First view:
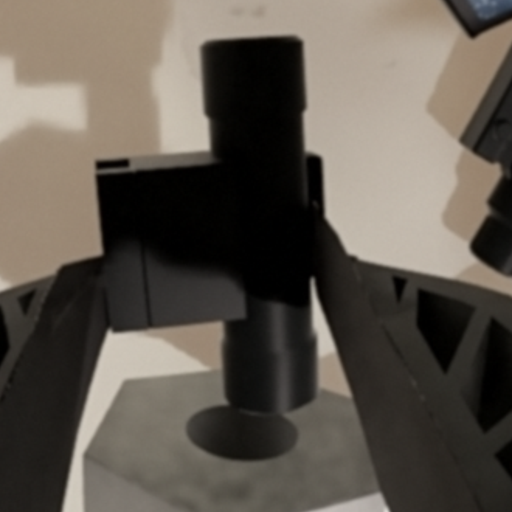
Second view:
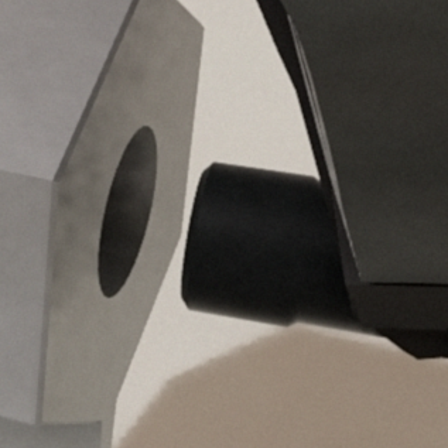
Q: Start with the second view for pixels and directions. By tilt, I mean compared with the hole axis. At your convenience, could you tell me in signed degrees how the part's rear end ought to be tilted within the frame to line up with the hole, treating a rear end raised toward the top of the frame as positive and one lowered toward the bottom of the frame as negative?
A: -3°
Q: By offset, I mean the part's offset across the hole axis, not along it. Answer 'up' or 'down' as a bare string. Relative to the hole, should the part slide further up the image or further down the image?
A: up
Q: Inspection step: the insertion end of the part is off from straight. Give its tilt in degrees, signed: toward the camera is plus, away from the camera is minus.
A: 7°
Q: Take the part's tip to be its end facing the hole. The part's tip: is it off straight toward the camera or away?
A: Toward, by 7°.
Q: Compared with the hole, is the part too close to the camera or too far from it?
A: Too close
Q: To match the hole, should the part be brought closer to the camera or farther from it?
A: Farther
